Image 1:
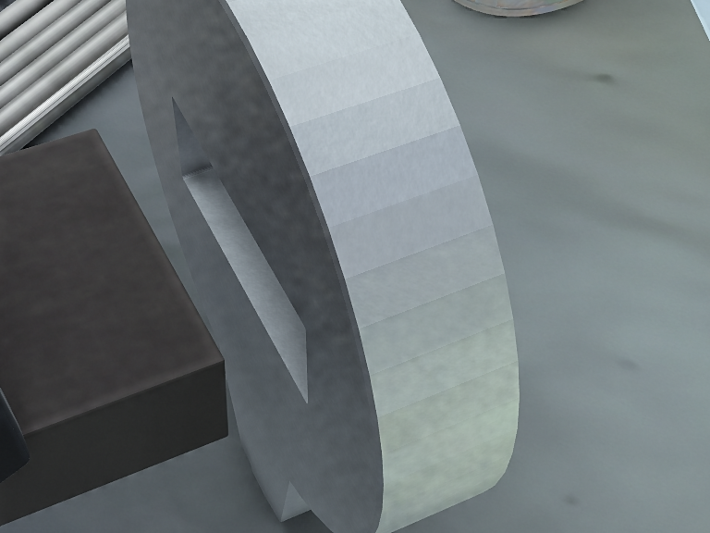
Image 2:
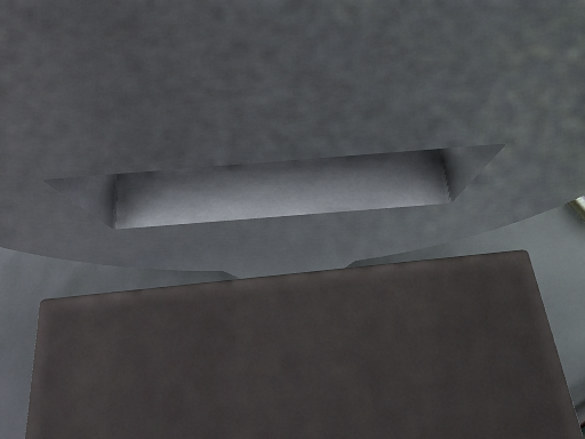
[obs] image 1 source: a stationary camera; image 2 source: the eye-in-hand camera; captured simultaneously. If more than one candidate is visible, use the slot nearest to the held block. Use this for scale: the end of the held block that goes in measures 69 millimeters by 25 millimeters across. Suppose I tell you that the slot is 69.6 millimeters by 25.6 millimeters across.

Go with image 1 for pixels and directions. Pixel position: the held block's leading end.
[160, 275]
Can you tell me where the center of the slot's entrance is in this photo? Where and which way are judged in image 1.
[237, 244]
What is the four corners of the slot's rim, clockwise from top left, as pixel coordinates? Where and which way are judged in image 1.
[171, 95], [305, 328], [308, 405], [182, 177]
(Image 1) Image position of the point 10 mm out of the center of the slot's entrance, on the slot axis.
[192, 260]
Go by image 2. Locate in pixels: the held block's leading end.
[287, 290]
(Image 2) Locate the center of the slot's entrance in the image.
[278, 193]
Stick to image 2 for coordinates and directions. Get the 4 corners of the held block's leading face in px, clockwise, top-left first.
[37, 298], [529, 247], [468, 284], [114, 321]
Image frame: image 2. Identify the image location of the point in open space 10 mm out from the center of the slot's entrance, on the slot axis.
[282, 247]
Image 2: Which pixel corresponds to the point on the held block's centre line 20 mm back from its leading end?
[299, 422]
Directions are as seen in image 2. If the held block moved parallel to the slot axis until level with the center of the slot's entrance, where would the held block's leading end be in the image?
[280, 194]
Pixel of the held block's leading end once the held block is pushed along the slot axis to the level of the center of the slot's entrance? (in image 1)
[237, 248]
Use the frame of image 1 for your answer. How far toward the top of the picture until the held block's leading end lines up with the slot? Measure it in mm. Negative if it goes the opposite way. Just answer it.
0.7
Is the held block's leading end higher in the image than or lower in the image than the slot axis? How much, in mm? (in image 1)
lower, 0.7 mm
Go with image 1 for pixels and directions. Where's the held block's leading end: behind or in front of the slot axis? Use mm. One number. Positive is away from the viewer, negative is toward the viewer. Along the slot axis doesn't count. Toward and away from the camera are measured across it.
0.4
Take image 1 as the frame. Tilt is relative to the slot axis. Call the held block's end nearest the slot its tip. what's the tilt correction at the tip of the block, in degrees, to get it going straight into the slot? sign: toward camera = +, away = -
+3°
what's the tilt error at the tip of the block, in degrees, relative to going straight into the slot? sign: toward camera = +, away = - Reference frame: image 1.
-3°
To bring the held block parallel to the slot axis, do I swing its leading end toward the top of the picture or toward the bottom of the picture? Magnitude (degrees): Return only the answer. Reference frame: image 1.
0 degrees
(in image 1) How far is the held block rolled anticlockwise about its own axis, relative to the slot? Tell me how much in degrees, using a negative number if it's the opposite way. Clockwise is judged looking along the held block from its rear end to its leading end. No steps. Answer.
1
